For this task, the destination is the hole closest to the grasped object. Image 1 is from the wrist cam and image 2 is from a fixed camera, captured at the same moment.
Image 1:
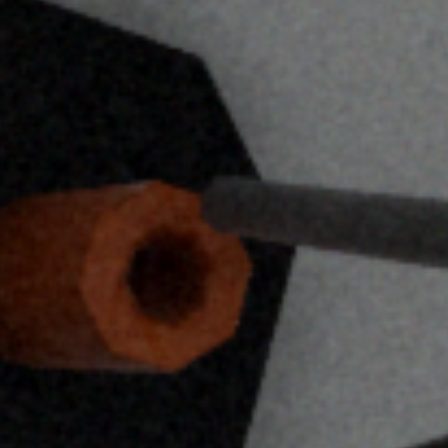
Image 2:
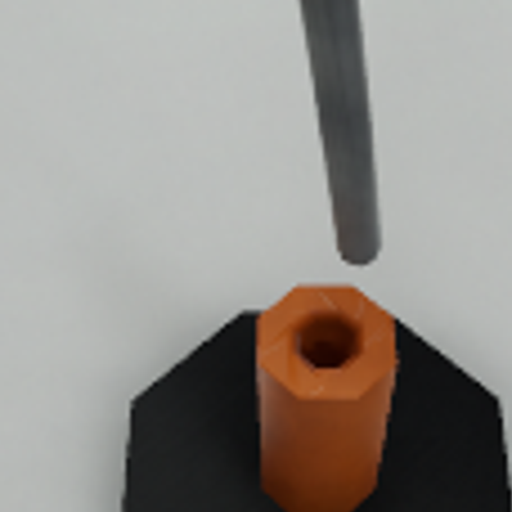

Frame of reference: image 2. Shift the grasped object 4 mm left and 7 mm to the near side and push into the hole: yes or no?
No. Swing the grasped object's tail end 6.8 degrees right and 2.6 degrees to the far side, pivoting on its leading end. Then make that move, and slide it straight in.
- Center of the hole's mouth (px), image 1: (167, 276)
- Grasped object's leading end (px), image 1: (220, 204)
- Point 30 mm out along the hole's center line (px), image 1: (287, 270)
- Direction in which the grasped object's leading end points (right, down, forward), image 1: [-0.51, 0.02, 0.86]
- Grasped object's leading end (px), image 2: (360, 254)
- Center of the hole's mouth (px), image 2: (326, 339)
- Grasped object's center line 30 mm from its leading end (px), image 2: (342, 102)
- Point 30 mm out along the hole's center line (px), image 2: (334, 201)
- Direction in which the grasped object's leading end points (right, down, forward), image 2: [0.19, 0.51, 0.84]
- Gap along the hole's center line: 12 mm
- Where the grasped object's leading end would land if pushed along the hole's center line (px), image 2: (355, 304)
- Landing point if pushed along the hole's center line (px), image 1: (175, 208)
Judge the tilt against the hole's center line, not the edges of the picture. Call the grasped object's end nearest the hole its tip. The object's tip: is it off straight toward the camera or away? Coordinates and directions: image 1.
Away, by 5.6°.
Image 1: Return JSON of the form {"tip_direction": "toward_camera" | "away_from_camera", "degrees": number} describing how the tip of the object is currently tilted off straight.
{"tip_direction": "away_from_camera", "degrees": 5.6}
